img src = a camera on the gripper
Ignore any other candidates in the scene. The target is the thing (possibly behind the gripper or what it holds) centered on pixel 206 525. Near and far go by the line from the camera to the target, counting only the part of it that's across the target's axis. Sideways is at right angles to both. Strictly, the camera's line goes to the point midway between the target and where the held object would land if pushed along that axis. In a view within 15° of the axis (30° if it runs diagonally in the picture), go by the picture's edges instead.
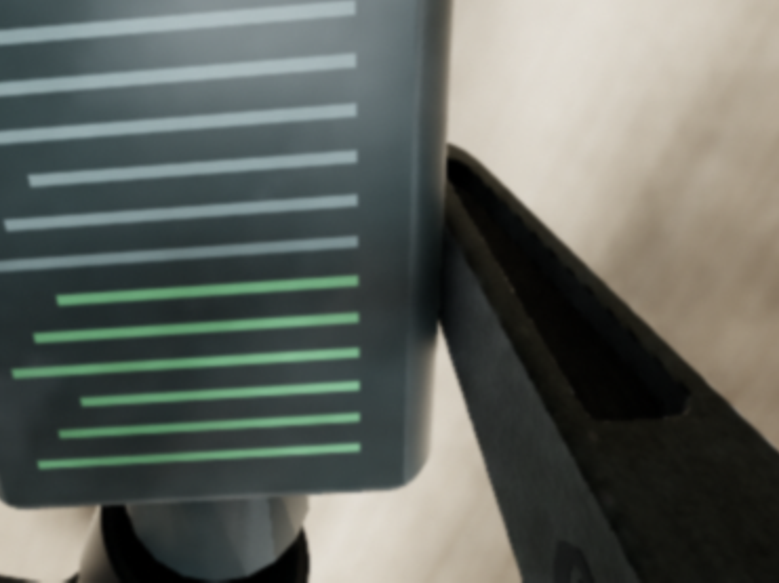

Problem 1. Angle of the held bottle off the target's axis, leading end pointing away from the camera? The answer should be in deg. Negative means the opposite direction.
15
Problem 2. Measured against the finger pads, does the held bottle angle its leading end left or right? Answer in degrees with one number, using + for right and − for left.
1
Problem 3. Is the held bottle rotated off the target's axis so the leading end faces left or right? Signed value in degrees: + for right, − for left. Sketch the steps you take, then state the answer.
Leading end at [217, 479]
50 mm back along its center line: [187, 253]
If it were straight, that would be at [319, 235]
The difference has a component of 110.0 px left
At about 7.26 px/mm, that's 110.0 / 7.26 = 15.2 mm
Its back end leans asin(15.2 / 50) = 18° that way, so its leading end points right
Answer: 18
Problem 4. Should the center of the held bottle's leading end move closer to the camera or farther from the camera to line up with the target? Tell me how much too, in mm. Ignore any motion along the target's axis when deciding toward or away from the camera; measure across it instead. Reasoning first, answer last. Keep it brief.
Leading end at [217, 479], target at [206, 525]
Gap along the axis ≈ 8.6 mm
Pushed straight in, it lands at [202, 515]
Its miss has a component of 6.7 px farther from the camera
Scale that way ≈ 5.25 px/mm
Offset = 6.7 / 5.25 = 1.3 mm
Answer: 1.3 mm closer
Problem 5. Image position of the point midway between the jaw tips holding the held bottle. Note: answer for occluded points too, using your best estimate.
[183, 191]
